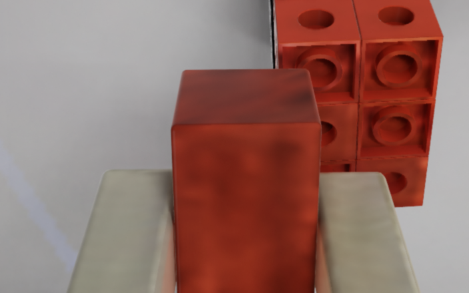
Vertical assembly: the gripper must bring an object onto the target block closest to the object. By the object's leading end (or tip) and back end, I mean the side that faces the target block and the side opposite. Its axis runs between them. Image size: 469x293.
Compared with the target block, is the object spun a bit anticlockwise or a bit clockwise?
clockwise
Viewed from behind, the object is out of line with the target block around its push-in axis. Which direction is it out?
Clockwise
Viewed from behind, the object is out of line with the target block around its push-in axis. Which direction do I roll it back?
Counterclockwise
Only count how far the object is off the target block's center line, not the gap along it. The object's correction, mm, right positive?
28.3 mm
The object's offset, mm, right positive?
-28.3 mm
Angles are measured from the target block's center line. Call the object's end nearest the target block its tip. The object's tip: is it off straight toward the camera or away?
Away, by 15°.
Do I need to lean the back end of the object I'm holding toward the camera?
No.
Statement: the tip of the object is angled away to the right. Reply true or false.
false
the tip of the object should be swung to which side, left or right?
right
